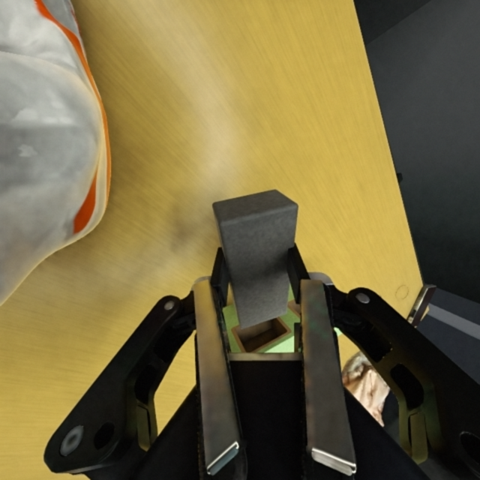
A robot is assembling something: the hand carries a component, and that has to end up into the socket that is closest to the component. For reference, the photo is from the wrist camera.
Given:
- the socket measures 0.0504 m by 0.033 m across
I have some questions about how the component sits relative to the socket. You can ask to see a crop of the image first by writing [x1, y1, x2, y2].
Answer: [140, 170, 360, 390]
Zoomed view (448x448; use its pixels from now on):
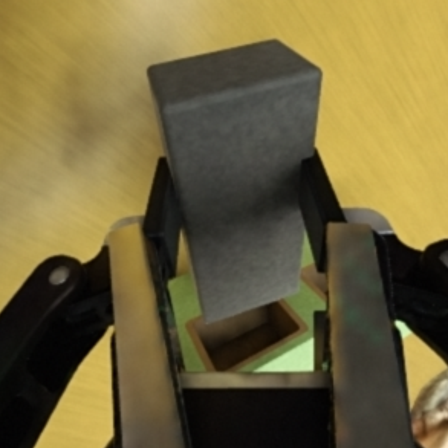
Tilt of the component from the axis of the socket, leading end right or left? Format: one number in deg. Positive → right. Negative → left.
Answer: 0
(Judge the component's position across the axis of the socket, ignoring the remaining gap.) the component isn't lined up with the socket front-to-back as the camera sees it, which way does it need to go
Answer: forward, toward the camera
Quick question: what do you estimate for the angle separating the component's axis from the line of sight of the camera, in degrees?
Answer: 31 deg
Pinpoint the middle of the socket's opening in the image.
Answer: [245, 326]
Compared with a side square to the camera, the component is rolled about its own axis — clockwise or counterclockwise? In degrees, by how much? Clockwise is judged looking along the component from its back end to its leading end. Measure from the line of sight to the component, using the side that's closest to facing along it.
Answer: Counterclockwise, 16 deg
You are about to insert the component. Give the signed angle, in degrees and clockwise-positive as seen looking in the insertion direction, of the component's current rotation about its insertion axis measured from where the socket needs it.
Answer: +11°
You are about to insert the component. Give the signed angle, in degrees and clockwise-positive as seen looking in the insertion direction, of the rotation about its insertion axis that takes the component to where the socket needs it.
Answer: -11°
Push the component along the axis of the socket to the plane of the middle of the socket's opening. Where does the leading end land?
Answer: [245, 322]
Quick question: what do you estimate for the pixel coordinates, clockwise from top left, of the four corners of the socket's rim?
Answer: [191, 323], [266, 288], [302, 329], [217, 375]
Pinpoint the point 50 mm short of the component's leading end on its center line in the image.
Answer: [236, 217]
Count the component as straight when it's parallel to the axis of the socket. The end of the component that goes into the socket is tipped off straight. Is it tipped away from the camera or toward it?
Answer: away
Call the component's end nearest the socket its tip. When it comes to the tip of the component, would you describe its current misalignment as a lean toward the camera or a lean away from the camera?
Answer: Away
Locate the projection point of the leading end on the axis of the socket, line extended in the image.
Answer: [241, 285]
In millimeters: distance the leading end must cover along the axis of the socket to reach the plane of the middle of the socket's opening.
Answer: 29 mm
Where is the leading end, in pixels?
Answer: [242, 281]
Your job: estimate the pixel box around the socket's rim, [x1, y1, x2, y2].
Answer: [191, 288, 302, 375]
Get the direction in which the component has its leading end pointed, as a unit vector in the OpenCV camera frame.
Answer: [0.11, 0.80, 0.58]
